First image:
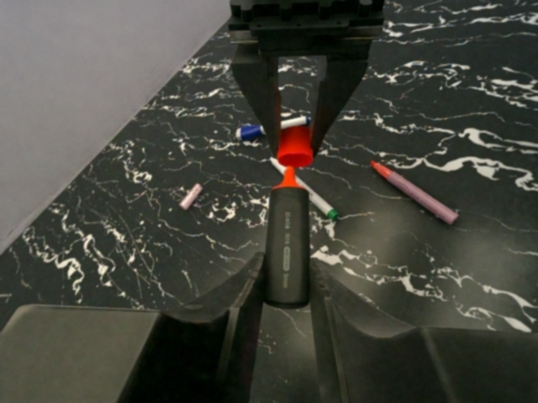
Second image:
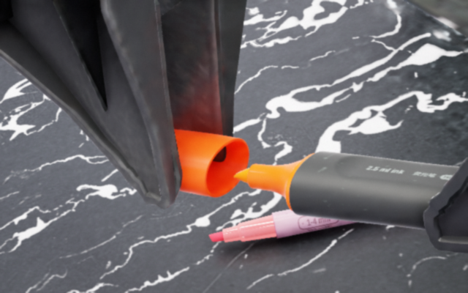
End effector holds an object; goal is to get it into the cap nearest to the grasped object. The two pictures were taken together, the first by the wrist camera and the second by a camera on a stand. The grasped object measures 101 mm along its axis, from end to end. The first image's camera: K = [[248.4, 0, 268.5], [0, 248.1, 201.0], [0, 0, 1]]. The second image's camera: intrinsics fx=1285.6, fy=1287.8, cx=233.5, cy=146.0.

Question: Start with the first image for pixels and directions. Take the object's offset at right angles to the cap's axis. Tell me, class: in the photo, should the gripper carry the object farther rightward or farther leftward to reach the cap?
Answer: It should carry it farther rightward.
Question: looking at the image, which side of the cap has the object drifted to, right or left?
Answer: left
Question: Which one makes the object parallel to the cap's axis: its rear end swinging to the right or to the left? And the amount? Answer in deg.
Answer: 0°
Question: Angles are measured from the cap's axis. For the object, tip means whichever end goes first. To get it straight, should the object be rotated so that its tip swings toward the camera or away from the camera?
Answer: Toward the camera
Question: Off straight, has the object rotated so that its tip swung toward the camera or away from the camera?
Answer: Away from the camera
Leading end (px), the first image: (290, 166)
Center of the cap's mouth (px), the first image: (294, 160)
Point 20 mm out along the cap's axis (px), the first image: (294, 181)
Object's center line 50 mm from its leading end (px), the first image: (288, 222)
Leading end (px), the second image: (236, 174)
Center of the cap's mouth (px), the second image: (227, 167)
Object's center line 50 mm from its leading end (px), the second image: (377, 190)
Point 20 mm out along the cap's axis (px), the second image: (281, 177)
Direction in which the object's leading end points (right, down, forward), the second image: [-0.84, -0.09, 0.54]
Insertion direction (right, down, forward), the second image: [-0.84, -0.14, 0.52]
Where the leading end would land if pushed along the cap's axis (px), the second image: (221, 171)
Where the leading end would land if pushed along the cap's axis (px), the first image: (290, 160)
